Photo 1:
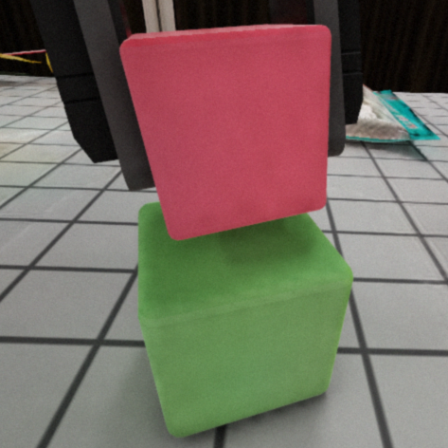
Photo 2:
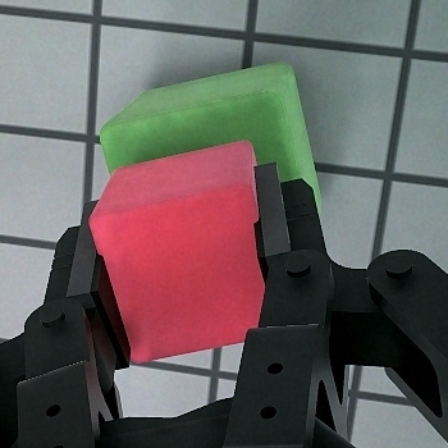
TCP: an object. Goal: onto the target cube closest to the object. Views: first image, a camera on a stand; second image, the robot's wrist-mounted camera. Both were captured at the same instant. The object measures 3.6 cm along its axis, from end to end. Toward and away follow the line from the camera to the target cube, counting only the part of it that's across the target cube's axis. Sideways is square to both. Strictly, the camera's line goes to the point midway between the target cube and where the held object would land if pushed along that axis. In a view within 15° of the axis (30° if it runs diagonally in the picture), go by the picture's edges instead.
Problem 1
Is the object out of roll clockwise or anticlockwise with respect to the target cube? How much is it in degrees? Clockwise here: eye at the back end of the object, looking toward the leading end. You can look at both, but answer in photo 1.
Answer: 0°
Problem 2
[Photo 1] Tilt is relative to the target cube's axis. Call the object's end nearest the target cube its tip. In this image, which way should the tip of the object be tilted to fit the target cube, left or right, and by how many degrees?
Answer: Left, 6 degrees
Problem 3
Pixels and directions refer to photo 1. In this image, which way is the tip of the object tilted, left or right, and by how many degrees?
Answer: Right, 6 degrees
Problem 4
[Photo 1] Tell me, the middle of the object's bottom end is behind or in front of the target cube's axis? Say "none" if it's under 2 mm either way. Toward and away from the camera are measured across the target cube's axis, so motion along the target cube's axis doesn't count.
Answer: behind
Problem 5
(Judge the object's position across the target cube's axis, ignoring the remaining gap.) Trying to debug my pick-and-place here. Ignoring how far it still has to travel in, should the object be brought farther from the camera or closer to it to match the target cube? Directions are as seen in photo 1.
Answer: Closer
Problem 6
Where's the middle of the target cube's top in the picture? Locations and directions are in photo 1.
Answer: [234, 230]
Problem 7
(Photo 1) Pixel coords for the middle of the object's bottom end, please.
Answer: [236, 192]
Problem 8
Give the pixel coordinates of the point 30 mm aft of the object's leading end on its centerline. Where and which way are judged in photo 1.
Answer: [219, 64]
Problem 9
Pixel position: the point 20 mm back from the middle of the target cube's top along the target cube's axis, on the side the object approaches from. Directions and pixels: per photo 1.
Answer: [232, 160]
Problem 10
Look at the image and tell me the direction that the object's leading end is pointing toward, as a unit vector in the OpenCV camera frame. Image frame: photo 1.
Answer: [0.06, 0.84, 0.54]
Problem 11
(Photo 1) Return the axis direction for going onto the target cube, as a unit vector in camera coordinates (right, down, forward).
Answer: [-0.04, 0.83, 0.55]
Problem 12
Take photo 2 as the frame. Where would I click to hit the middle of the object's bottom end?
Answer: [198, 219]
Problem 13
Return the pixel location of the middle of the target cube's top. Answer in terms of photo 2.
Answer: [206, 197]
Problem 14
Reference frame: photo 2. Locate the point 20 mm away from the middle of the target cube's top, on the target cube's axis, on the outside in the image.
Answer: [194, 222]
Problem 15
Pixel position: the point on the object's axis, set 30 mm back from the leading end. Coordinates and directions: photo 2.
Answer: [190, 266]
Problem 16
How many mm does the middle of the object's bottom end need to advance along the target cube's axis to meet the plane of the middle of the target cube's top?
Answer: 10.1 mm
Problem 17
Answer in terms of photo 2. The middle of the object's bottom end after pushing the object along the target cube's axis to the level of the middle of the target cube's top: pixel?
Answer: [204, 207]
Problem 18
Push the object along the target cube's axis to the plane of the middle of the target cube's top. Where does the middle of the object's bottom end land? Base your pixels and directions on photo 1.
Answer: [236, 225]
